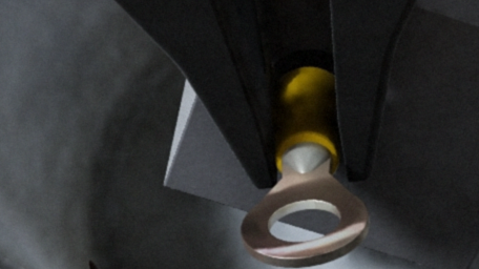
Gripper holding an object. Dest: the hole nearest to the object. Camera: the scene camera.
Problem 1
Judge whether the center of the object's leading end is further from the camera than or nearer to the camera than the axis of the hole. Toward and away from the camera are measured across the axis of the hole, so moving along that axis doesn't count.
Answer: nearer

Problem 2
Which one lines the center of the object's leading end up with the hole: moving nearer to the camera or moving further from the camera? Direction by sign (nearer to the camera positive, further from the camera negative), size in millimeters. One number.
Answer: -3

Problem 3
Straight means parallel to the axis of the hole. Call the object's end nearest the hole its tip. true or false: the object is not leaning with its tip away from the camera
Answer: false

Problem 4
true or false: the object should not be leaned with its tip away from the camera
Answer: true

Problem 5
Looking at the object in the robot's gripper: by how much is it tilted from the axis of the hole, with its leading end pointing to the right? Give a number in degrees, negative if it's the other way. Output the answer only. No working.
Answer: 0.0

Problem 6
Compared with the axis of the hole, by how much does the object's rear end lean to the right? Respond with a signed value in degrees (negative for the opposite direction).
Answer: 0.0
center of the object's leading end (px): (309,100)
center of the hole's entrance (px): (310,88)
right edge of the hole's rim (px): (356,90)
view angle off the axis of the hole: 31.5°
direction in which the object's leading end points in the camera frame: [0.09, -0.42, 0.90]
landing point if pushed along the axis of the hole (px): (310,75)
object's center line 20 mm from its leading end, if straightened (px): (306,172)
